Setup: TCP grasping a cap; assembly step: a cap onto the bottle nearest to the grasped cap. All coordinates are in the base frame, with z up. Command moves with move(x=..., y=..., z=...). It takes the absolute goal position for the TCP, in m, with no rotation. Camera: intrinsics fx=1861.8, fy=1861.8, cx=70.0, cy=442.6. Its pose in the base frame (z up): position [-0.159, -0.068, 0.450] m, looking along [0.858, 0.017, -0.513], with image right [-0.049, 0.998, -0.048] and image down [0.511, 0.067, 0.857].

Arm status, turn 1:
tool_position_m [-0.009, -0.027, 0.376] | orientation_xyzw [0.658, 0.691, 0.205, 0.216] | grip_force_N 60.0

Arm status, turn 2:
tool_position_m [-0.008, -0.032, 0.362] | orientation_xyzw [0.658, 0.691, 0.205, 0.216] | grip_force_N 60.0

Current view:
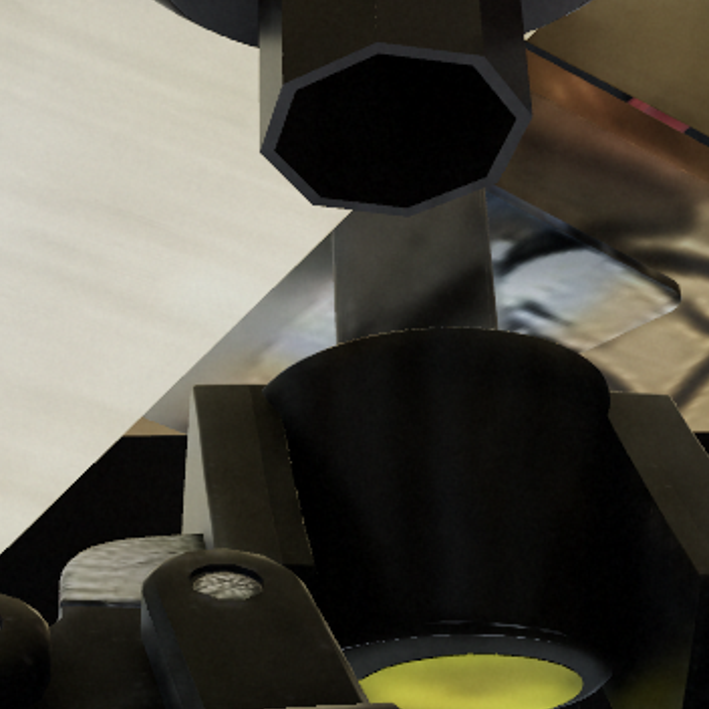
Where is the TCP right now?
[-0.008, -0.032, 0.362]
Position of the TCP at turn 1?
[-0.009, -0.027, 0.376]
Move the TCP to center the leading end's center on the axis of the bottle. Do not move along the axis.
move(x=-0.011, y=-0.035, z=0.362)
